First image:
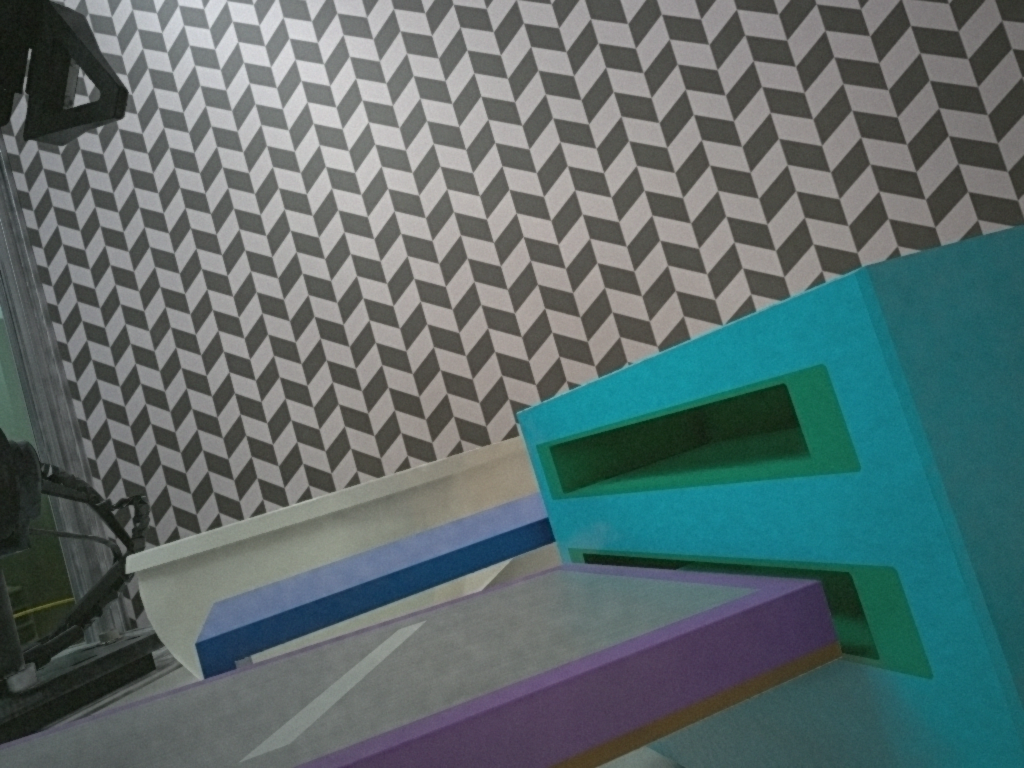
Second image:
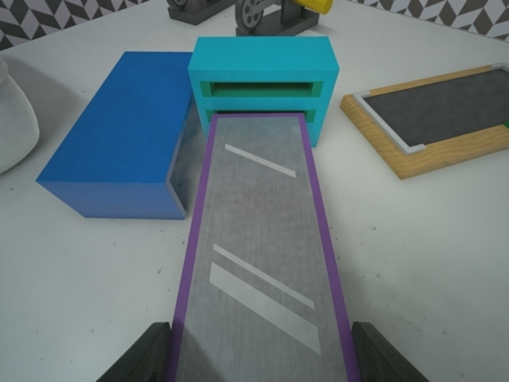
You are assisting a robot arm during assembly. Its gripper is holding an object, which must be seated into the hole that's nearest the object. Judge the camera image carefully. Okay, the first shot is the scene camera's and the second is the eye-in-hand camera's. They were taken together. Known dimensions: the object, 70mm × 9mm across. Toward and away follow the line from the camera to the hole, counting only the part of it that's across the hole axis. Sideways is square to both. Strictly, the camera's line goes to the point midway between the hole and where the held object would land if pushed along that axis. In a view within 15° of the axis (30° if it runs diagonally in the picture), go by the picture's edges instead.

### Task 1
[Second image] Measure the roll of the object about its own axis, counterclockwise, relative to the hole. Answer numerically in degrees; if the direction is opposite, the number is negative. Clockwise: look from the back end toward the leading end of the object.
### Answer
1
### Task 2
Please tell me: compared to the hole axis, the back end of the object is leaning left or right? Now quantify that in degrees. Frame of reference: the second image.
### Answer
right, 1°
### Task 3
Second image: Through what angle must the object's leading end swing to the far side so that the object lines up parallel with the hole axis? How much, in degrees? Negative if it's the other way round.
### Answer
-3
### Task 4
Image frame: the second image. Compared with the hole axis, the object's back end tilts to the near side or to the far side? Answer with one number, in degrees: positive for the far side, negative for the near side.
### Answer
-3
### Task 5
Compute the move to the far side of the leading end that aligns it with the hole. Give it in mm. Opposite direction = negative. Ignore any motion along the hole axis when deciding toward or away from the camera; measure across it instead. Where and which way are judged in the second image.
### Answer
0
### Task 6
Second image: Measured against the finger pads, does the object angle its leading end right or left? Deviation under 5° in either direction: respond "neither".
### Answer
neither
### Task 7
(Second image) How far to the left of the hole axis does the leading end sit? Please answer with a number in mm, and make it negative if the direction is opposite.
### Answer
2
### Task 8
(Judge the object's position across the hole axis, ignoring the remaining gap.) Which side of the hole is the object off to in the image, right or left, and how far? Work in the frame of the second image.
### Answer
Left, 2 mm
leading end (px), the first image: (669, 596)
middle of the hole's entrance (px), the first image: (688, 591)
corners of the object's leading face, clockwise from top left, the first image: (569, 562), (822, 579), (845, 657), (580, 606)
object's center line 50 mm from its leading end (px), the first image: (361, 707)
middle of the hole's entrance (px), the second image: (260, 116)
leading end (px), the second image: (257, 118)
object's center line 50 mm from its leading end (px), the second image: (258, 165)
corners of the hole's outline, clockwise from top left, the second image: (214, 110), (307, 110), (305, 121), (216, 121)
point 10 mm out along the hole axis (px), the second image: (260, 124)
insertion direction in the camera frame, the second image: [0.01, -0.83, 0.56]
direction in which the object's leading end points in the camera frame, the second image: [0.00, -0.80, 0.60]
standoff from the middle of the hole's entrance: 2 mm
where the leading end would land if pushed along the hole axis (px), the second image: (257, 116)
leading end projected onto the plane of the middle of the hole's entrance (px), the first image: (680, 591)
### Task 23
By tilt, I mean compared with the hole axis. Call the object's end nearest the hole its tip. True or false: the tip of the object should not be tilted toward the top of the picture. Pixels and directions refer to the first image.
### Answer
False
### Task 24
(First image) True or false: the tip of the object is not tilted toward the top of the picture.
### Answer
True
